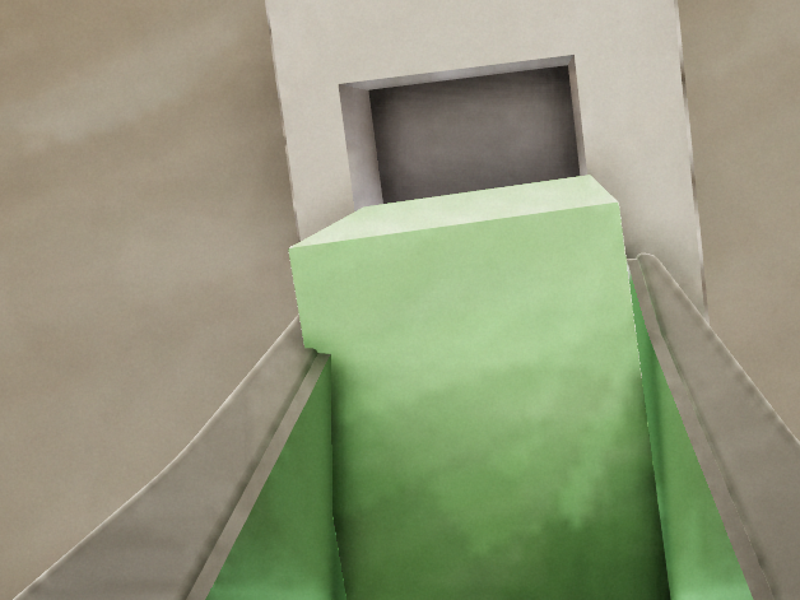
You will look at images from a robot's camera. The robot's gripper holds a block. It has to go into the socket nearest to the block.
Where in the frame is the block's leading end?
(500, 356)

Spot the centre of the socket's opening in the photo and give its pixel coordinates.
(475, 241)

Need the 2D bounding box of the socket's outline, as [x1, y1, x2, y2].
[337, 54, 611, 419]

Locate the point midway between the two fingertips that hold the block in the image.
(488, 281)

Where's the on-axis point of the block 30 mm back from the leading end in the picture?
(490, 439)

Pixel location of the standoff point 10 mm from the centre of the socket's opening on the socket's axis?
(470, 252)

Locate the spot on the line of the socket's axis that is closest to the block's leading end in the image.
(474, 244)

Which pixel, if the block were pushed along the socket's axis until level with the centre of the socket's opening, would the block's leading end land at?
(501, 350)

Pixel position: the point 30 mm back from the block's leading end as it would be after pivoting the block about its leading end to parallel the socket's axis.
(488, 437)

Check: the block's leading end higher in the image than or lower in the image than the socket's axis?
Lower

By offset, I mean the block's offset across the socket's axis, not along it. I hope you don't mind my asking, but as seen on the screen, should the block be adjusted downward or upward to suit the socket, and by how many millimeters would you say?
Upward, 13 mm

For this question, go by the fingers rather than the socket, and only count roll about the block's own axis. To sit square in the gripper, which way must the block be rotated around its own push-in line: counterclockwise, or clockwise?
It must be rotated clockwise, by 6 degrees.

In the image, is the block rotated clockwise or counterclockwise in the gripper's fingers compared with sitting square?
counterclockwise

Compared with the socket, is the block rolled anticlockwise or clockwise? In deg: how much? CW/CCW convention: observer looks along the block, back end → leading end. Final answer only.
Anticlockwise, 1 deg

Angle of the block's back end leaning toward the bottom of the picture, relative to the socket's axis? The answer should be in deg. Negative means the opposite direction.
0

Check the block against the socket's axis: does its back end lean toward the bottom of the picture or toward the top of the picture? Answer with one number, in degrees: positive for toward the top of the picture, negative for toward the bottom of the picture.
0
